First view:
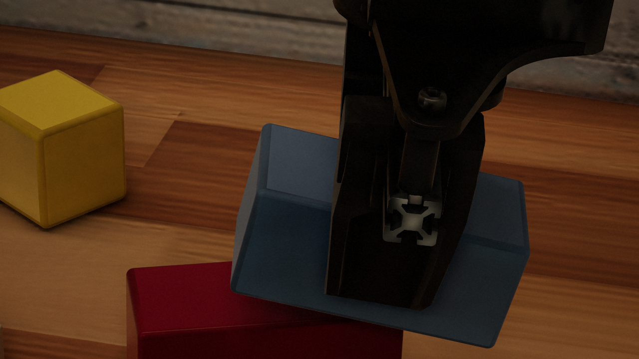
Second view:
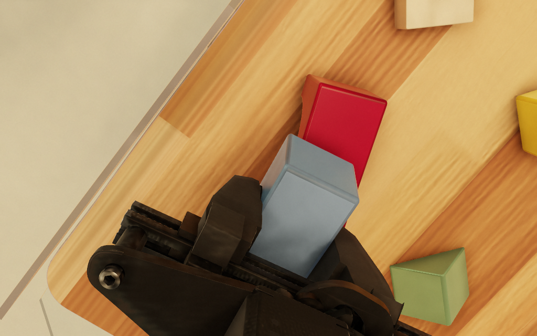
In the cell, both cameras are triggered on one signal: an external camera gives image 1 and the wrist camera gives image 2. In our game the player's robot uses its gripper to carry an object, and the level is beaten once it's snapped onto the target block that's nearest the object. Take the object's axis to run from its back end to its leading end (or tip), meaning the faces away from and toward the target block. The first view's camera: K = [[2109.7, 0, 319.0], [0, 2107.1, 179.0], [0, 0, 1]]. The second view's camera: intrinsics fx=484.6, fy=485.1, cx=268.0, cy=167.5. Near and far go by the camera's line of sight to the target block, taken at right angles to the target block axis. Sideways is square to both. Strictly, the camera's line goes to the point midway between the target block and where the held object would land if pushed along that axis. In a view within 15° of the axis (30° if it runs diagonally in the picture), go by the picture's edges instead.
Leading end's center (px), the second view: x=285, y=208
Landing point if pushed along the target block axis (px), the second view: x=282, y=200
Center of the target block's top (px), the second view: x=332, y=163
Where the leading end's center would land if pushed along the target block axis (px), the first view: x=361, y=319
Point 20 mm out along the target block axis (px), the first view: x=263, y=213
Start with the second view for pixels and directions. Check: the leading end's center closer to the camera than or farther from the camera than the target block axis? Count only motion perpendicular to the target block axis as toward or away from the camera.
Farther
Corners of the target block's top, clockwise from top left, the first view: x=125, y=266, x=379, y=247, x=405, y=314, x=137, y=335
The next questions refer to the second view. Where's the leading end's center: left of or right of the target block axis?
Left
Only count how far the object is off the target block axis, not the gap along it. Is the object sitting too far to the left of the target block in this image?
Yes
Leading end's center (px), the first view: x=362, y=285
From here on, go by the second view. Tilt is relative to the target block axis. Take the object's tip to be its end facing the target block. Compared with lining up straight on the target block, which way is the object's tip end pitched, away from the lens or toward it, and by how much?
Toward the lens, 3°
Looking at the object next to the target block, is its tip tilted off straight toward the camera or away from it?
Its tip is tilted off toward the camera.
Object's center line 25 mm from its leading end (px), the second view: x=281, y=245
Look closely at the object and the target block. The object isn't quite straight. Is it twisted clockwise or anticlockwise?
clockwise
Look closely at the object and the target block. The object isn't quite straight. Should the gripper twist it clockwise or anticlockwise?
anticlockwise
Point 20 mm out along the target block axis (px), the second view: x=344, y=179
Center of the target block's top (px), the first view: x=263, y=289
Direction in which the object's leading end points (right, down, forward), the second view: [0.09, -0.45, 0.89]
